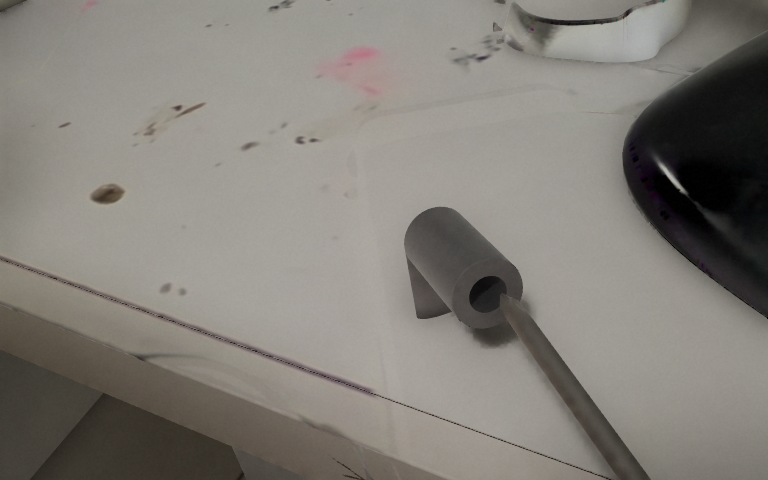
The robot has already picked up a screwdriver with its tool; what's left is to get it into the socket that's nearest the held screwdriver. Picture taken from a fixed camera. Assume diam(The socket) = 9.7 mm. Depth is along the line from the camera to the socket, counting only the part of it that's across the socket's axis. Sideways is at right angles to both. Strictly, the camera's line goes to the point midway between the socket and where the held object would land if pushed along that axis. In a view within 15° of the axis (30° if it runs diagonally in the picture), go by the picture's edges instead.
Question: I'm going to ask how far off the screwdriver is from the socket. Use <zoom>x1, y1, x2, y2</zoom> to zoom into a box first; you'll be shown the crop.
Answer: <zoom>410, 190, 570, 350</zoom>
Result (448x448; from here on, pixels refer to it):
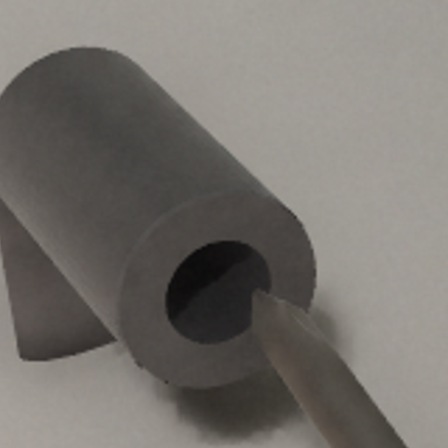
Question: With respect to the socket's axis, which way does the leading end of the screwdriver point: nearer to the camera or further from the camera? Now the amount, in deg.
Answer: 13° nearer
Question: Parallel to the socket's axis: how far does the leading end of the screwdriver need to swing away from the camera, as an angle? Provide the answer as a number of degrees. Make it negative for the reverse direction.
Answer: +13
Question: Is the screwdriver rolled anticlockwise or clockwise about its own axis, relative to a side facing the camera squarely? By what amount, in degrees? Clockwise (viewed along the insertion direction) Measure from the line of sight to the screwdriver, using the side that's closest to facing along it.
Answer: 24° anticlockwise
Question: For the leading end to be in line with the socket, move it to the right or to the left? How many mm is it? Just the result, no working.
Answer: 2.4 mm left
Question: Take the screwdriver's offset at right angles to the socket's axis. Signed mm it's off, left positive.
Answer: -2.4 mm
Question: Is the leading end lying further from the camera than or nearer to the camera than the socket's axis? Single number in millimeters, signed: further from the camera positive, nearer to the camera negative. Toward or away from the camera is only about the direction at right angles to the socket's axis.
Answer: -1.5
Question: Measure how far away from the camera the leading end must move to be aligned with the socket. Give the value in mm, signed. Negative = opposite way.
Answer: +1.5
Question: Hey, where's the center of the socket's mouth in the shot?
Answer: (218, 292)
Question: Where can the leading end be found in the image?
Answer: (256, 291)
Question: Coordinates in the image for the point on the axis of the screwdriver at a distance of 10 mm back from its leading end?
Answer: (311, 368)
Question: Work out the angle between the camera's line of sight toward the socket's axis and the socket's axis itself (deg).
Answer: 35
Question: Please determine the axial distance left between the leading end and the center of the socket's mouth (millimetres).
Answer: 5.7
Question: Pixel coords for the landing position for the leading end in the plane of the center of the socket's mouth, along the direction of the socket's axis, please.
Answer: (229, 263)
